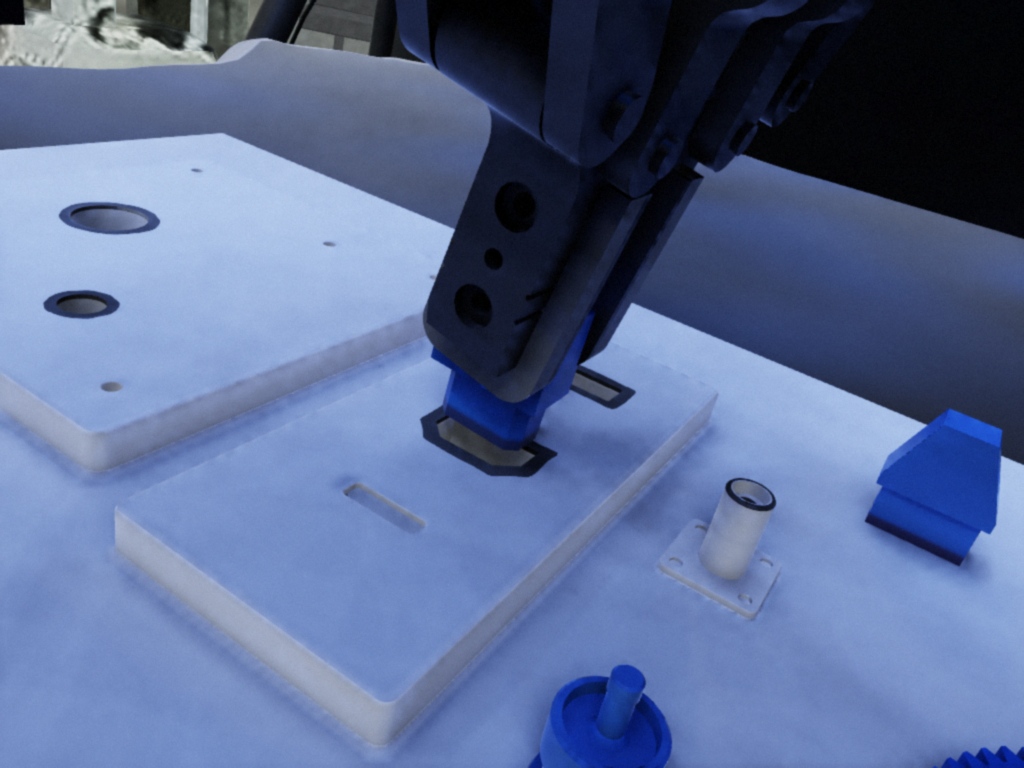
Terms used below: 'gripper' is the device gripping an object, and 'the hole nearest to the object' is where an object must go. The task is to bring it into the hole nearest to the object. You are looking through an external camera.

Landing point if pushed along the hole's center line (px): (482, 438)
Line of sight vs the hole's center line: 58 deg
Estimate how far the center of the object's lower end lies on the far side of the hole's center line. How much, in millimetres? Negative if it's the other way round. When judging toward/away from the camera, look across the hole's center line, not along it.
0.3
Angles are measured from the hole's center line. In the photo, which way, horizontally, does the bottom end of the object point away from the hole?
Left
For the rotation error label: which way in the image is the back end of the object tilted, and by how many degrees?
Right, 4°
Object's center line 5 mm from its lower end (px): (492, 400)
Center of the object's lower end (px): (485, 423)
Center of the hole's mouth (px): (481, 439)
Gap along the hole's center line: 3.2 mm
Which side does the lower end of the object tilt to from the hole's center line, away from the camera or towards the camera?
Away
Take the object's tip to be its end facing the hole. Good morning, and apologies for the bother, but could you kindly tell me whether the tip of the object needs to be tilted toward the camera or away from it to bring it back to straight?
Toward
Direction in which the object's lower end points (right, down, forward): [-0.26, 0.82, 0.51]
